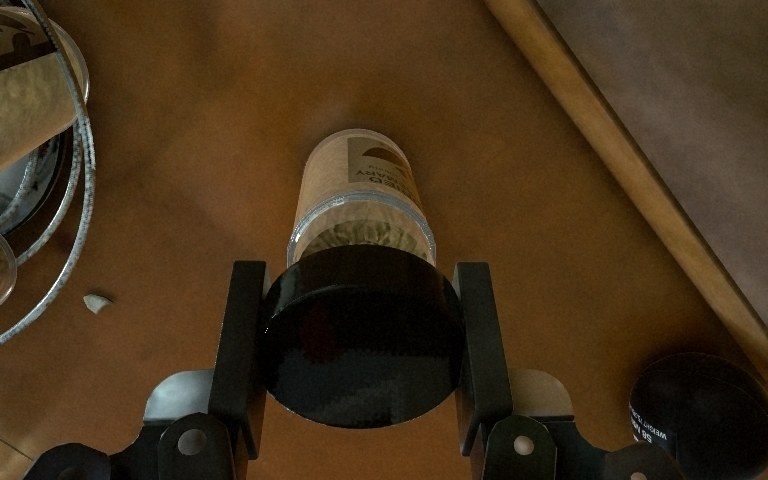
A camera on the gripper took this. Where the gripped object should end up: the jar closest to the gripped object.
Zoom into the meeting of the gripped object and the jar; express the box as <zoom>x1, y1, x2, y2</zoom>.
<zoom>100, 10, 570, 480</zoom>
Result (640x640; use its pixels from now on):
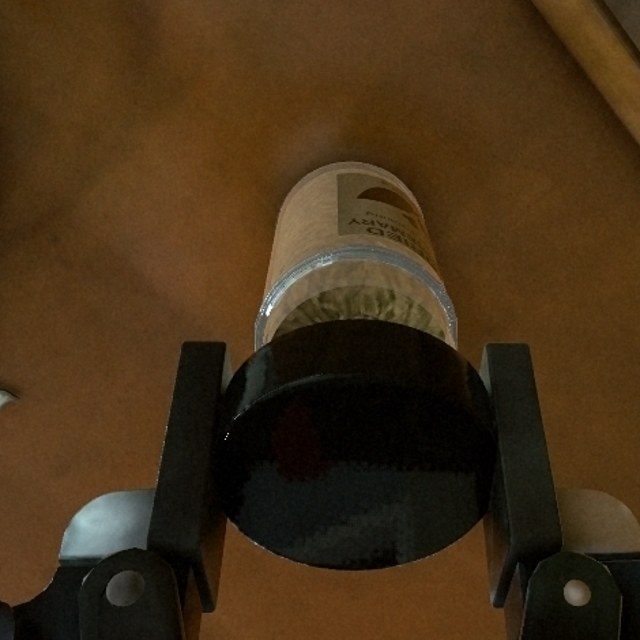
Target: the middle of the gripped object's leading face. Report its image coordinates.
[356, 425]
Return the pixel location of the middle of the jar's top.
[359, 371]
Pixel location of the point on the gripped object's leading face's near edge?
[348, 317]
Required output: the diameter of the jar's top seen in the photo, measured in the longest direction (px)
200
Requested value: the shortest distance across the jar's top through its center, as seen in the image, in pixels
174
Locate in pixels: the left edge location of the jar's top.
[258, 377]
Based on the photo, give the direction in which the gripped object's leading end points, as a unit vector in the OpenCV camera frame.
[-0.03, -0.60, 0.80]
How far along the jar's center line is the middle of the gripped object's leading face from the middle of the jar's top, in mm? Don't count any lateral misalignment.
32 mm
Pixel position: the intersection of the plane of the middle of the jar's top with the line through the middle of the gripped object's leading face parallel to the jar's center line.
[352, 339]
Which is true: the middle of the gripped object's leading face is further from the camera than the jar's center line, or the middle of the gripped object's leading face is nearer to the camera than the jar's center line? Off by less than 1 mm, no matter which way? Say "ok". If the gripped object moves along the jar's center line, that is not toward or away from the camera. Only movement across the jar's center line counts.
nearer
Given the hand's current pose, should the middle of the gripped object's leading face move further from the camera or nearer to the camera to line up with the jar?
further
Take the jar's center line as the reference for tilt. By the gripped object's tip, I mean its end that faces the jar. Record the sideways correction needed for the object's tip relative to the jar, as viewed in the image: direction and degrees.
Left, 2°
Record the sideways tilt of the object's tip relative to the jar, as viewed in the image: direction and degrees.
Right, 2°
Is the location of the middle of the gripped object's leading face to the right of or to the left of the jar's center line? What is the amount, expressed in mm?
1 mm left
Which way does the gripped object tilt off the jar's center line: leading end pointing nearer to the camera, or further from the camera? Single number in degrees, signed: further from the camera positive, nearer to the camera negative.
-13
